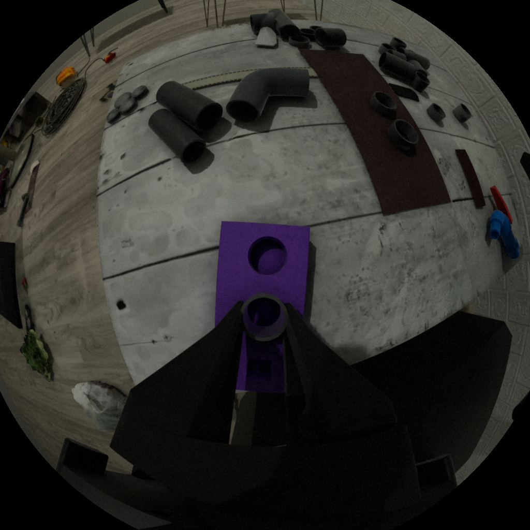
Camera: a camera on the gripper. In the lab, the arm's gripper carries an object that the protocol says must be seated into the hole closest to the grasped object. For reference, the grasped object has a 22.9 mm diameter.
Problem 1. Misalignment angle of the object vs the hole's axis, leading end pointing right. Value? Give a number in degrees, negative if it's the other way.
-1

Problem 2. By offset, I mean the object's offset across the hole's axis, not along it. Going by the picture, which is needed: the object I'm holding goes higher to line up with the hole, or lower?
lower

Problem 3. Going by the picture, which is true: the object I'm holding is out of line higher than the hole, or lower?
higher

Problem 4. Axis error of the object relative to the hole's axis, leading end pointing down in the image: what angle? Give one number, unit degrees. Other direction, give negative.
4

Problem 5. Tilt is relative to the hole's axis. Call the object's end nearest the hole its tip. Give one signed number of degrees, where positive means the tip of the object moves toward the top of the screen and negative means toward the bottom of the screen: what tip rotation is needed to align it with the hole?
4

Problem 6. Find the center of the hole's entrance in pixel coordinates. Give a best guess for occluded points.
(263, 317)

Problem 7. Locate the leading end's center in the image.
(263, 310)

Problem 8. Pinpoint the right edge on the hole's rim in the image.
(282, 317)

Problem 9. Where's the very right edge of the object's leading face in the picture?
(283, 310)

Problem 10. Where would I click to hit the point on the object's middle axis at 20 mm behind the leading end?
(263, 316)

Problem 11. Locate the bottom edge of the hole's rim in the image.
(263, 335)

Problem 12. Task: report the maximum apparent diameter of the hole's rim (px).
39 px

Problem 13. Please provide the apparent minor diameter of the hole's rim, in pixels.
37 px

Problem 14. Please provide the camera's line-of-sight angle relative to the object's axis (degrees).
9 degrees

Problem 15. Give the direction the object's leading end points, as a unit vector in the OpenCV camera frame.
[0.00, 0.08, 1.00]

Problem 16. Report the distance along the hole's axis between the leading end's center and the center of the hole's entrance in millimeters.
Can't tell exactly when looking along the axis: probably 0 to 9 mm. A side view would help.

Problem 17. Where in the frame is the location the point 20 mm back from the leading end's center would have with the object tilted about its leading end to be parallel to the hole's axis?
(262, 319)

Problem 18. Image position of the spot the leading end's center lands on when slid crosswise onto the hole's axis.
(262, 318)

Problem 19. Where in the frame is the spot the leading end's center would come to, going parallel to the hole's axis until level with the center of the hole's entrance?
(264, 309)

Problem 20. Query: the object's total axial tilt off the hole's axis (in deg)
4 degrees
